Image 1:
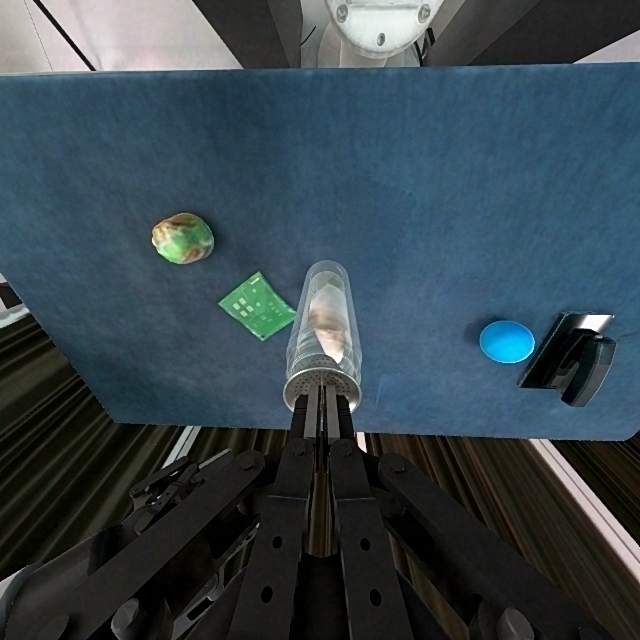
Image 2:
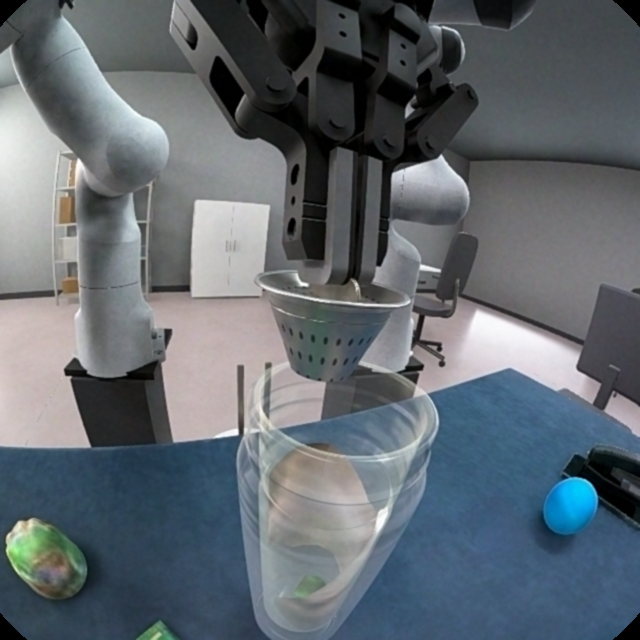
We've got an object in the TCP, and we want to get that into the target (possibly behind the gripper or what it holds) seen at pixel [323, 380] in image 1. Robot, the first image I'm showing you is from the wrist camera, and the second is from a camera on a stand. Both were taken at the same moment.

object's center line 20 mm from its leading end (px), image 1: [322, 388]
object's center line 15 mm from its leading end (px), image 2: [327, 323]
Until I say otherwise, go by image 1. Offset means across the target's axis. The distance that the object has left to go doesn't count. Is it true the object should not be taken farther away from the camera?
No
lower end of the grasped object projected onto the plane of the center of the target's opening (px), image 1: [322, 364]
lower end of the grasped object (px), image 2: [320, 366]
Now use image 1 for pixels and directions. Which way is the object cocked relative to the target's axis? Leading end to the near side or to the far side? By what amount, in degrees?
far side, 0.3 deg
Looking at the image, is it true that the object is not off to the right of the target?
Yes
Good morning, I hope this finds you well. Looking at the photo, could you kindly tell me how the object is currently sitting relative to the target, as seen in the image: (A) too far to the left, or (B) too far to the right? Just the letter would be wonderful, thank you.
A
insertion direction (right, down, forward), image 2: [-0.12, 0.95, 0.30]
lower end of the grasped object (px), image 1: [322, 365]
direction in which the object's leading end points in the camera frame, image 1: [0.02, -0.51, 0.86]
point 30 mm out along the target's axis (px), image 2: [363, 293]
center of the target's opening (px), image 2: [345, 396]
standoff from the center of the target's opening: 2 mm
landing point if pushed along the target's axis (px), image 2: [320, 371]
